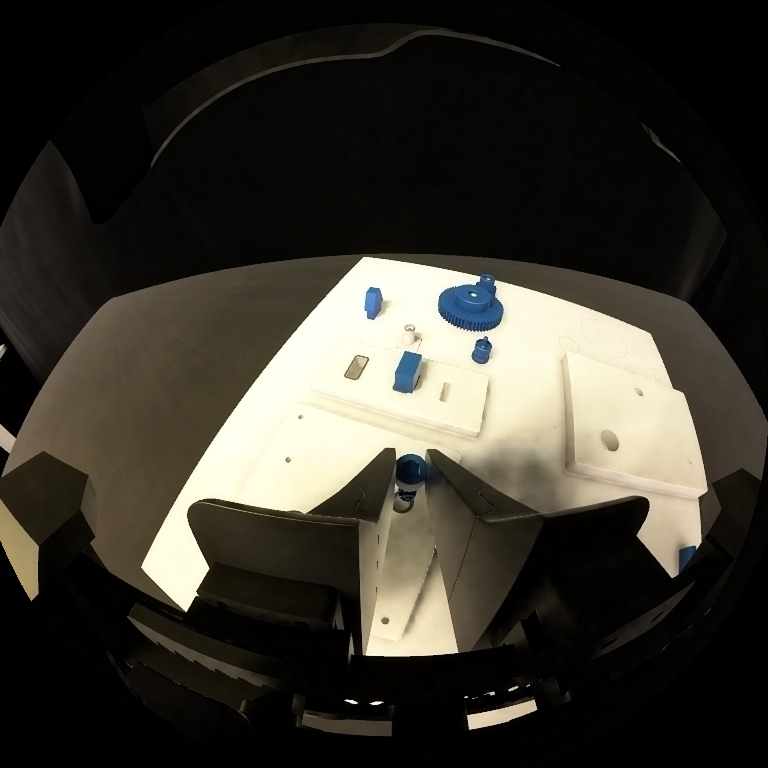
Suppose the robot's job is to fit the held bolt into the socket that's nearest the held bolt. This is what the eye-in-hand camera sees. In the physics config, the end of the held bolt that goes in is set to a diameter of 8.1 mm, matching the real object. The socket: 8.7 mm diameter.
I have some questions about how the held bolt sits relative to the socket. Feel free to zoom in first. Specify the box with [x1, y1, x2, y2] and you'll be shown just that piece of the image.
[360, 440, 460, 540]
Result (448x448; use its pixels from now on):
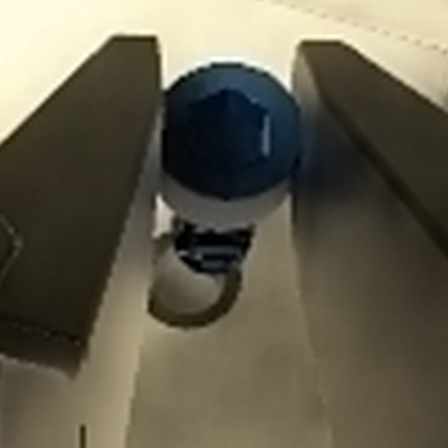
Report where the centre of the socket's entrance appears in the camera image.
(187, 277)
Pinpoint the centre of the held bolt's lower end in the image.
(211, 237)
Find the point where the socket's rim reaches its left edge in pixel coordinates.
(149, 273)
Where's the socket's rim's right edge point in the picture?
(225, 282)
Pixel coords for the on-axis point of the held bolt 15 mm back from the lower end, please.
(219, 185)
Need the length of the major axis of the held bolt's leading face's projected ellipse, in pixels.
82 px
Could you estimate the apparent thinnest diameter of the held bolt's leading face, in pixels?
75 px
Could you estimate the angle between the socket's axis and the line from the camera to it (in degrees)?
15.8 deg
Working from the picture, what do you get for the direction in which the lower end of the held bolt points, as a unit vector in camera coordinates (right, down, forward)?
[0.02, 0.65, 0.76]
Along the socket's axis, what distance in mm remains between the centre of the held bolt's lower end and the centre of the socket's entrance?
21.8 mm
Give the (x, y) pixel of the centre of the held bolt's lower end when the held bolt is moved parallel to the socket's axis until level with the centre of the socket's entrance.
(202, 292)
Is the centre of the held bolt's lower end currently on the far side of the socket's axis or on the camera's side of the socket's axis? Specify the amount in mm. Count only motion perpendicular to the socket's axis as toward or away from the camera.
camera's side, 1.6 mm
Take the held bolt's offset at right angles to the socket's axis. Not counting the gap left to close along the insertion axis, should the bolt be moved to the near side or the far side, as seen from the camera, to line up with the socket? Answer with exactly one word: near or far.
far
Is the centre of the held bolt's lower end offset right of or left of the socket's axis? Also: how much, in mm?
right, 2.0 mm
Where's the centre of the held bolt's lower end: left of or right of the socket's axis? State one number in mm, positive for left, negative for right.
-2.0
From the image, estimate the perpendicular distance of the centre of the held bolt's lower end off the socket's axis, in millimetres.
2.6 mm
